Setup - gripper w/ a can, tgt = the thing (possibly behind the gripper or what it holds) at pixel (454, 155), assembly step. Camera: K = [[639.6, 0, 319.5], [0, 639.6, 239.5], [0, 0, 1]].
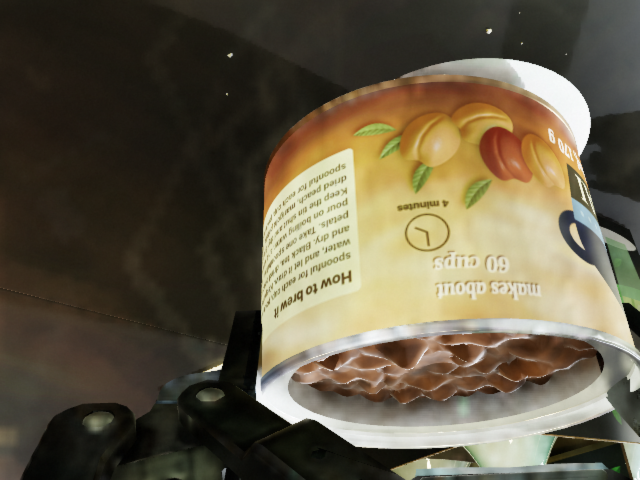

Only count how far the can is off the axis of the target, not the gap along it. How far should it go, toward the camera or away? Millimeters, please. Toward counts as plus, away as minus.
+1.1 mm
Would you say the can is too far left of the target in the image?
Yes
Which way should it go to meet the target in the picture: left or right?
Right
